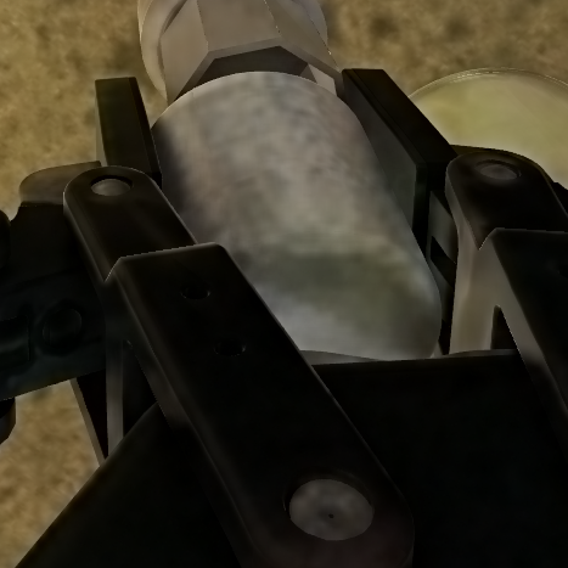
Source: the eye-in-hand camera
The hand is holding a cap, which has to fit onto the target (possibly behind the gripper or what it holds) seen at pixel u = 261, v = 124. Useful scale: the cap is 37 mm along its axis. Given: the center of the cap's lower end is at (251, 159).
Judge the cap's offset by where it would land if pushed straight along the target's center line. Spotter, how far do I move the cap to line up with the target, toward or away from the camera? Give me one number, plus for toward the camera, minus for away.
+2.4 mm

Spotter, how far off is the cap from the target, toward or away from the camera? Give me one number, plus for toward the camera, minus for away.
-2.4 mm

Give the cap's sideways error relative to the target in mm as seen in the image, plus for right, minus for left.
-3.1 mm

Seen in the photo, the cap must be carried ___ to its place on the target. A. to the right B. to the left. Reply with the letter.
A

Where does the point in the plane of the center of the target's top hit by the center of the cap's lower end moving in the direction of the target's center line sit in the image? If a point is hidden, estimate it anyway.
(246, 142)

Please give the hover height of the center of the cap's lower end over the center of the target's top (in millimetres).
6.0 mm

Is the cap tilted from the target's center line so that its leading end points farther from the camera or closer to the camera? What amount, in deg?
Closer, 11°

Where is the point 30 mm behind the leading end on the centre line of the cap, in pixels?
(293, 302)
